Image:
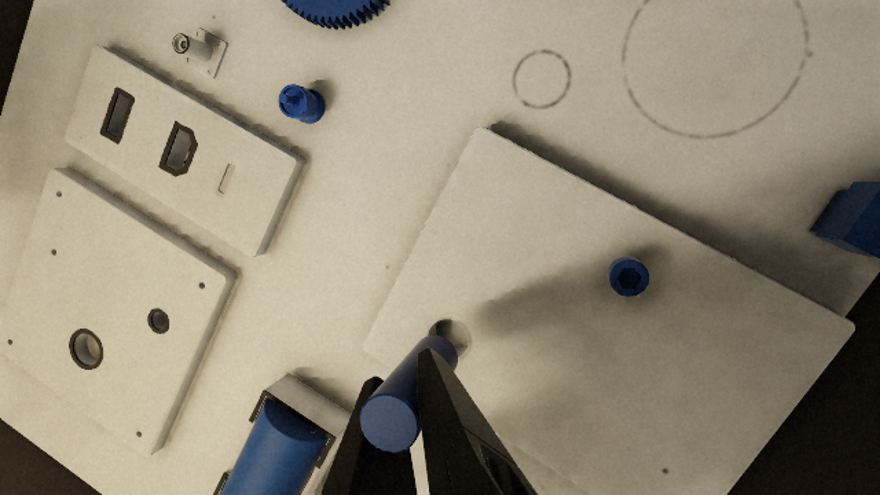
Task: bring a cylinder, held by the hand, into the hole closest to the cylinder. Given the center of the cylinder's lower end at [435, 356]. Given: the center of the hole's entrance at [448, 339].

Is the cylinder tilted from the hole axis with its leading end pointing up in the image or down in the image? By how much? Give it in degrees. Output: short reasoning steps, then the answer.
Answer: Leading end at [435, 356]
30 mm back along its center line: [410, 392]
If it were straight, that would be at [411, 391]
The difference has a component of 1.1 px down in the image
At about 3.28 px/mm, that's 1.1 / 3.28 = 0.3 mm
Its rear end leans asin(0.3 / 30) = 1° that way, so its leading end points up in the image
=> Up, 1°
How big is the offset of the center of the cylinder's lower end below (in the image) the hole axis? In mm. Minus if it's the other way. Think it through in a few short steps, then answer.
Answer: Leading end at [435, 356], hole at [448, 339]
Gap along the axis ≈ 28.6 mm
Pushed straight in, it lands at [452, 333]
Its miss has a component of 6.5 px up in the image
Scale that way ≈ 2.37 px/mm
Offset = 6.5 / 2.37 = 2.7 mm
=> -2.7
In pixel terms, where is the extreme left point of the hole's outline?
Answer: [428, 338]
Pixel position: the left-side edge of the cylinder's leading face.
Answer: [414, 355]
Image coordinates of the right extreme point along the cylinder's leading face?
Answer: [458, 358]
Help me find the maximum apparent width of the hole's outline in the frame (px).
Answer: 41 px
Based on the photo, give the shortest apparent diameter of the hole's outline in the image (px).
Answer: 38 px
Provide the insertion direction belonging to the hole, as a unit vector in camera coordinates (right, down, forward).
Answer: [0.23, -0.12, 0.97]
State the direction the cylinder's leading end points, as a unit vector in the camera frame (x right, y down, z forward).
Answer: [0.24, -0.13, 0.96]
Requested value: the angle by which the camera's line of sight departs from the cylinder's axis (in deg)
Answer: 25°
